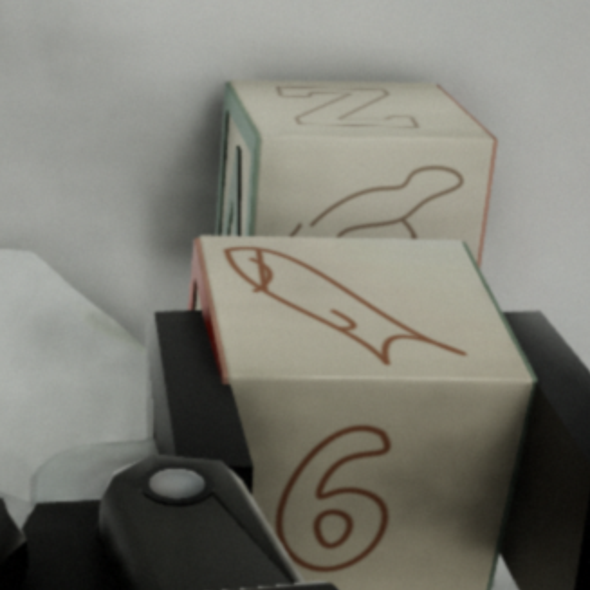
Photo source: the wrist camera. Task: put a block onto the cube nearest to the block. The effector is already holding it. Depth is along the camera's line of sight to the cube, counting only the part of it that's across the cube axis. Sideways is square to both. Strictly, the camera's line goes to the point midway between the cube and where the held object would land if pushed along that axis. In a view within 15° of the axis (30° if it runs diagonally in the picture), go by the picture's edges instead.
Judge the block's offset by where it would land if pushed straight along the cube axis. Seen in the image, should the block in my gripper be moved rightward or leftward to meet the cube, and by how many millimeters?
Rightward, 11.3 mm

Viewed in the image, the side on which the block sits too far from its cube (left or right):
Left

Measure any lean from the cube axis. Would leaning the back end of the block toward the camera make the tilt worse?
No

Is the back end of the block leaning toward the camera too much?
No

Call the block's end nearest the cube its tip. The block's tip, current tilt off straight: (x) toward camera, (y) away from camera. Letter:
x

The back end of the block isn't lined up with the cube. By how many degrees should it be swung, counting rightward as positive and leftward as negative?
+4.8°

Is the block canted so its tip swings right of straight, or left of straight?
Right

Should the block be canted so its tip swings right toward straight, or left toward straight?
Left
